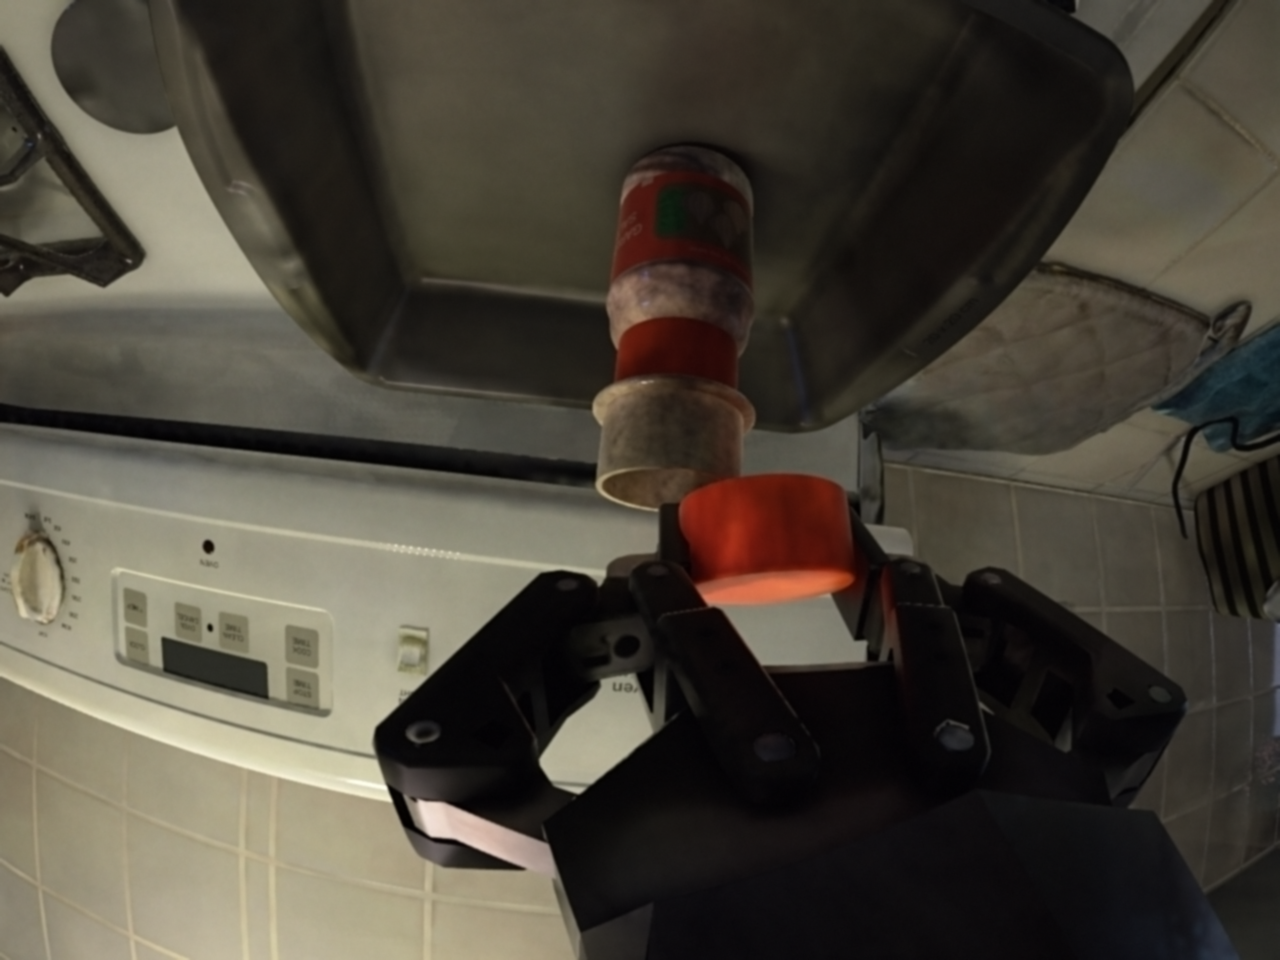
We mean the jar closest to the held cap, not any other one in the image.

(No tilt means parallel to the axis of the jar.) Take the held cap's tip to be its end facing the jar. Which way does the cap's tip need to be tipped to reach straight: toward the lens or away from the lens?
Toward the lens, by 2°.
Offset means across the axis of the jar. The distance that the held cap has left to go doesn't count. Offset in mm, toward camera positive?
2 mm
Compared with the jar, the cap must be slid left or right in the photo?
Left
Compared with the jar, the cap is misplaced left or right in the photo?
Right
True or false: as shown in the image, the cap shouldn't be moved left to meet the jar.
False
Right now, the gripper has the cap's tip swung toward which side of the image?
Left
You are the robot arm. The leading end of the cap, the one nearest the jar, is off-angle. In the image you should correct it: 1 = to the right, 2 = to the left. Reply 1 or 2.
1
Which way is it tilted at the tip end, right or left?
left
